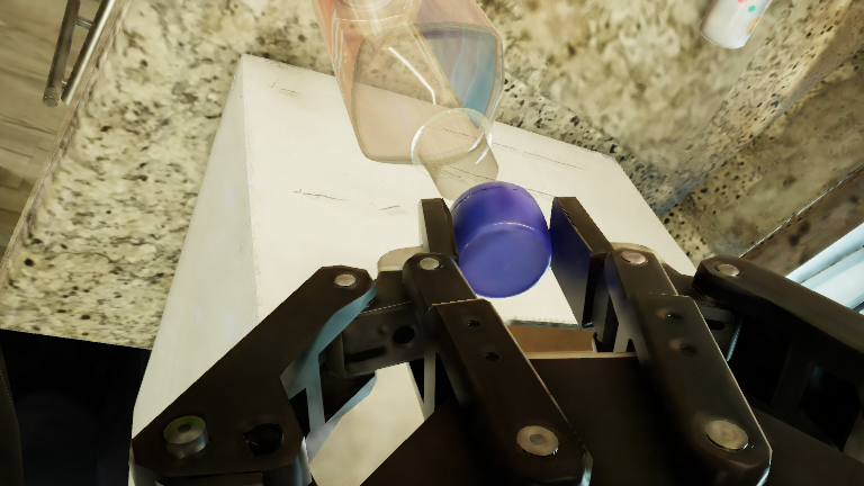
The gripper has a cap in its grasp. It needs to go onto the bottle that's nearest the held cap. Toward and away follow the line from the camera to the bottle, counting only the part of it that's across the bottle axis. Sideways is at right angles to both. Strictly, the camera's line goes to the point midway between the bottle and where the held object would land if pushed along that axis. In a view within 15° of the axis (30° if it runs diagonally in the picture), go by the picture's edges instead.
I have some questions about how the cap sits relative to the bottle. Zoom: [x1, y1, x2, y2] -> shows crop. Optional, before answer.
[350, 60, 600, 310]
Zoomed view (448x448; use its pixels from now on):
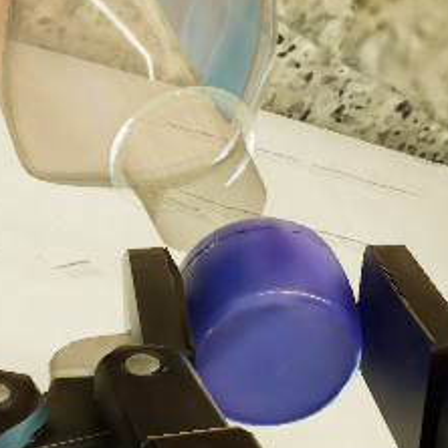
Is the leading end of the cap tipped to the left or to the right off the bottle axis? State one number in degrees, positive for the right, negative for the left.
+8
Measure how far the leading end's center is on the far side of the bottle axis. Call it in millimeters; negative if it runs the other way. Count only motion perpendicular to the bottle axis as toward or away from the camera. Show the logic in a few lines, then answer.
Leading end at [255, 287], bottle at [212, 210]
Gap along the axis ≈ 27.4 mm
Pushed straight on, it lands at [206, 189]
Its miss has a component of 21.9 px nearer to the camera
Scale that way ≈ 3.59 px/mm
Offset = 21.9 / 3.59 = 6.1 mm
=> -6.1
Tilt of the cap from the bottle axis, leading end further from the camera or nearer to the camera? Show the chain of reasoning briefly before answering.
If it were straight, the cap would be seen about 51° from end-on
It's seen about 36° from end-on
Its back end leans 51 - 36 = 15° nearer to the camera, so its leading end points further from the camera
=> Further
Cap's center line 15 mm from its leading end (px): [268, 339]
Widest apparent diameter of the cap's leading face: 171 px
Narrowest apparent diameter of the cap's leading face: 137 px
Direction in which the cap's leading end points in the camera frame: [-0.06, -0.60, 0.80]
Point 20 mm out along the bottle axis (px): [247, 280]
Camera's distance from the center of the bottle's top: 20.7 cm
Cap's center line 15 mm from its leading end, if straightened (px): [287, 350]
